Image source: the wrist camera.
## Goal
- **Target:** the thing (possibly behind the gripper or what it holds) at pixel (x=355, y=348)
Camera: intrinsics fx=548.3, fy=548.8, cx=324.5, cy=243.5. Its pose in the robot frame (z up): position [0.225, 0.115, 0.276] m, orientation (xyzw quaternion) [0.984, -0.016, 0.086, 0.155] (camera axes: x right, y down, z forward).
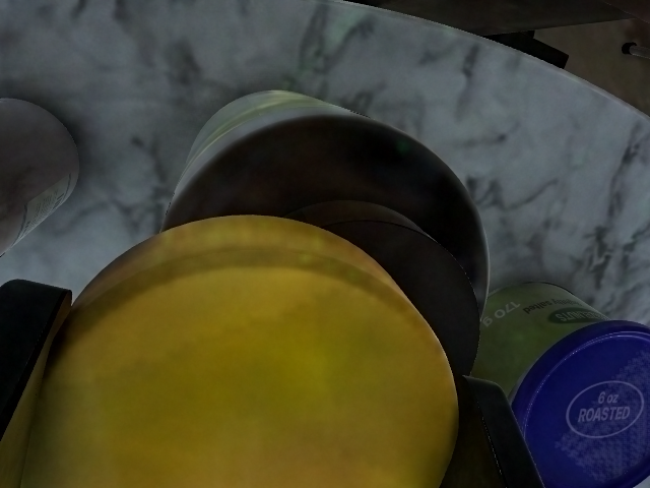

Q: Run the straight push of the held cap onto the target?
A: Not yet. Move the held cap 19 mm right and 8 mm away from the camera. Then push it straight on.

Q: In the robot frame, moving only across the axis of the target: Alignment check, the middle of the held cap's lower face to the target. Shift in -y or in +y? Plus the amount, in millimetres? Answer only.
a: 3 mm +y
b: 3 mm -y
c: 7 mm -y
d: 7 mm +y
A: b

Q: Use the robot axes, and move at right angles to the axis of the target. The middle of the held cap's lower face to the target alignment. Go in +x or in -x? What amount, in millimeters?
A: +x, 20 mm

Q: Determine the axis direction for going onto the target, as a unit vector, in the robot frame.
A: [0.00, 0.00, -1.00]

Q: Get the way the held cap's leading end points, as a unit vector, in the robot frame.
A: [0.00, 0.01, -1.00]
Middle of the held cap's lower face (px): (246, 393)
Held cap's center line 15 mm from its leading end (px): (252, 463)
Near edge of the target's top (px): (325, 223)
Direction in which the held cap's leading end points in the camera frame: [-0.18, -0.31, 0.93]
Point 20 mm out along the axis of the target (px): (385, 413)
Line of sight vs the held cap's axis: 33°
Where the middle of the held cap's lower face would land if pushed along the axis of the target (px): (243, 342)
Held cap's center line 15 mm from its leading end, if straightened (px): (251, 462)
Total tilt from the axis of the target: 1°
